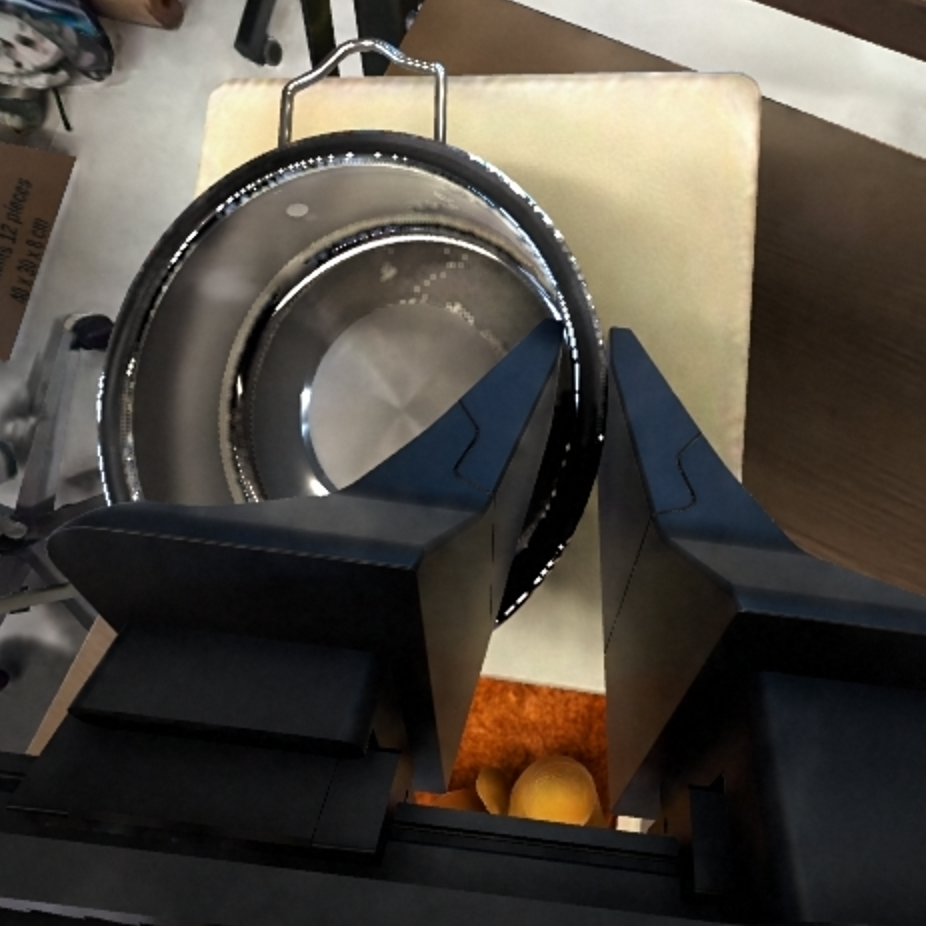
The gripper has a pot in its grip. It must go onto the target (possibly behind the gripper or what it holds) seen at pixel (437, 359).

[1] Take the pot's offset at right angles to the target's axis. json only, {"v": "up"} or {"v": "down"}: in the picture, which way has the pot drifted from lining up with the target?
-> {"v": "down"}

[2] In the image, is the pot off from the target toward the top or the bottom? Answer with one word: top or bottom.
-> bottom

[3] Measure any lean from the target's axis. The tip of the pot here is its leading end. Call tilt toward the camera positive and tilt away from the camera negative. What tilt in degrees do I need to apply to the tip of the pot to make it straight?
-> -3°
